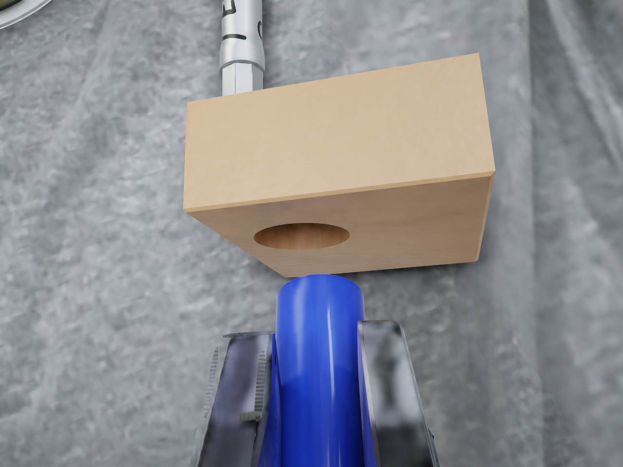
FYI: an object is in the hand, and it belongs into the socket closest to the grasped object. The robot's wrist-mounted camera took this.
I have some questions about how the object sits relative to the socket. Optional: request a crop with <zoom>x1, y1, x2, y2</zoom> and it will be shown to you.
<zoom>180, 97, 550, 467</zoom>
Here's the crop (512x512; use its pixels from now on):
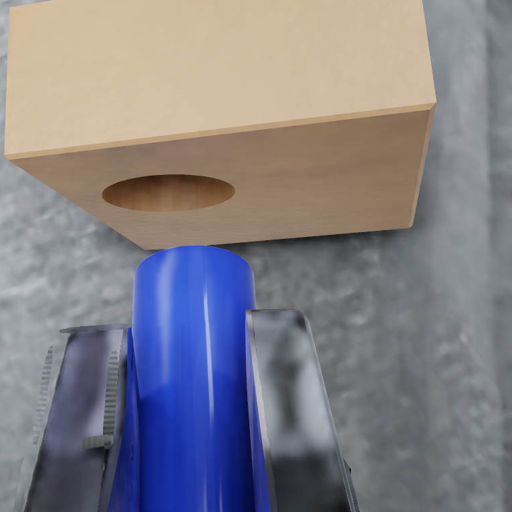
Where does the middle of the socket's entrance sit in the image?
x=168, y=194
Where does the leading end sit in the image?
x=193, y=276
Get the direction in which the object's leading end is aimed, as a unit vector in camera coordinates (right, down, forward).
[-0.01, -0.79, 0.61]
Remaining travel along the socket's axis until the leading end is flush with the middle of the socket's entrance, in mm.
15 mm
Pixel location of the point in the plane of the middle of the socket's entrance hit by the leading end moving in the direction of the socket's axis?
x=189, y=178
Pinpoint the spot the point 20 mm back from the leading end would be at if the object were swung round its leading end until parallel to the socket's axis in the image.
x=199, y=424
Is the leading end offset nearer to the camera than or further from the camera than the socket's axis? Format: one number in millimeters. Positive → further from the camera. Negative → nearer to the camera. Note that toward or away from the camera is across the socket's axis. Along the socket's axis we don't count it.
-8
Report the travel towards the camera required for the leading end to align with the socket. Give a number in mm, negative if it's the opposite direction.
-8
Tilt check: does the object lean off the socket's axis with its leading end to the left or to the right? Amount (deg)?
right, 1°
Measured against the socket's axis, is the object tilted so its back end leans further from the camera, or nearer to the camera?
nearer
